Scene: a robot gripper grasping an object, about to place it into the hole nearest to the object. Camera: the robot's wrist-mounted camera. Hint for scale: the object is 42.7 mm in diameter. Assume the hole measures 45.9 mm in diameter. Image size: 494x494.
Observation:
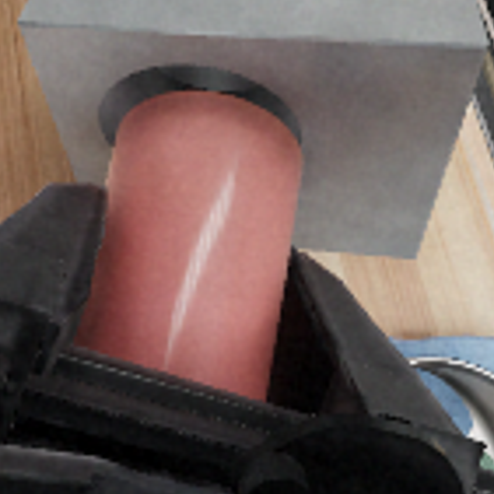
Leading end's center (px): [208, 155]
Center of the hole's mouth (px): [199, 134]
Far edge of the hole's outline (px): [190, 187]
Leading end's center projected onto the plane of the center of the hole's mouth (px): [209, 147]
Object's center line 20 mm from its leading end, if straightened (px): [195, 239]
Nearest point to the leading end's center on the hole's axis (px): [197, 141]

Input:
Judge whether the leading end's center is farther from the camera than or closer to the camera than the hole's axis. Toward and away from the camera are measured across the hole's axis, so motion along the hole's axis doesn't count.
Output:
Farther

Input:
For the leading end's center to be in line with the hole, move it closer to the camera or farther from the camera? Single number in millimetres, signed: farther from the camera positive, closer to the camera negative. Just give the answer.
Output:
-4.6

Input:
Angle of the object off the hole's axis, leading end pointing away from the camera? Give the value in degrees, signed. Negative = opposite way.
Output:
3.6

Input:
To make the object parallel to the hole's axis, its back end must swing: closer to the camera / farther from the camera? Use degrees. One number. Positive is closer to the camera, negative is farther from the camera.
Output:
-3.6
